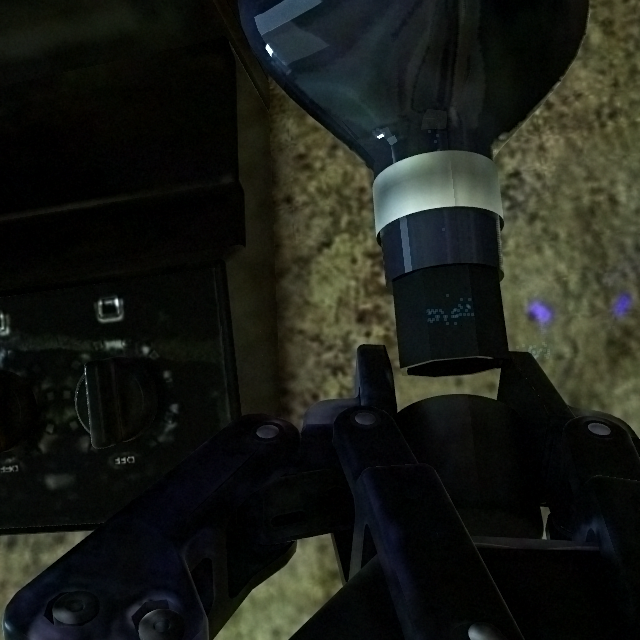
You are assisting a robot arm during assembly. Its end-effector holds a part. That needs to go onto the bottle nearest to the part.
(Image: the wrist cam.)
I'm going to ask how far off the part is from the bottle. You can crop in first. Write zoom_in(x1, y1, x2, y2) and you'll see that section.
zoom_in(300, 300, 570, 570)
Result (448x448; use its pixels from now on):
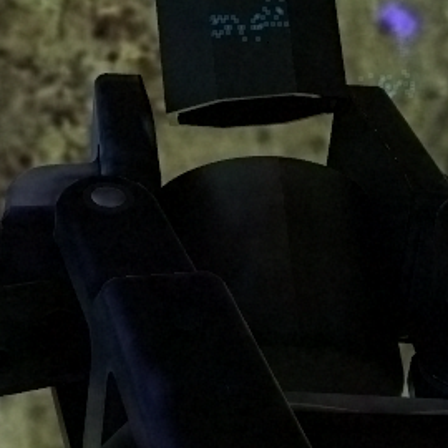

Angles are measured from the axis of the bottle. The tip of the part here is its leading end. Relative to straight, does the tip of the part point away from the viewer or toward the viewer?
away

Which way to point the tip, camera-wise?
Toward the camera.

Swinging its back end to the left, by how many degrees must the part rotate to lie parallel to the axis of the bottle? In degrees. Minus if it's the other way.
0
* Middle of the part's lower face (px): (254, 223)
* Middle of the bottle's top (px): (254, 112)
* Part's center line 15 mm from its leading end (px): (264, 320)
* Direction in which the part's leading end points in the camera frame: [0.05, -0.73, 0.68]
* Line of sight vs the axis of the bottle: 80°
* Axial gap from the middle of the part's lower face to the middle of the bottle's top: 15.6 mm
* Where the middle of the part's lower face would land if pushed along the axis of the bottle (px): (242, 114)
